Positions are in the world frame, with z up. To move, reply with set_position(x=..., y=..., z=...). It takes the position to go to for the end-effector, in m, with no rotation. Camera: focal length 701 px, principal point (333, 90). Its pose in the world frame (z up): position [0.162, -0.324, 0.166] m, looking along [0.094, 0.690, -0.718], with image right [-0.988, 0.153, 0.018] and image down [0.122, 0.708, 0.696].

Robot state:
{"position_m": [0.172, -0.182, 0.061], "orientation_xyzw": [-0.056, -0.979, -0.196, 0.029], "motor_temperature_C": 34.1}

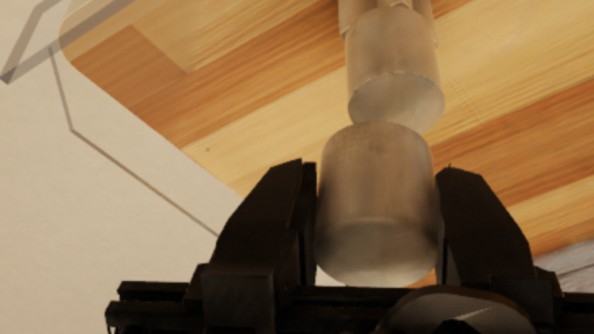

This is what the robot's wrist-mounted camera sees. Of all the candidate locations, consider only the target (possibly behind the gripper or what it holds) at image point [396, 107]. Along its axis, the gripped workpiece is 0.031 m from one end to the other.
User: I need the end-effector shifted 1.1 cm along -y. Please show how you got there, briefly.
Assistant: Now at [0.172, -0.182, 0.061]
Move by [0.000, -0.011, 0.000]
x: 0.172 + 0.000 = 0.172
y: -0.182 - 0.011 = -0.193
z: 0.061 + 0.000 = 0.061
=> set_position(x=0.172, y=-0.193, z=0.061)
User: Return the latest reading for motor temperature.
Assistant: 34.1 C
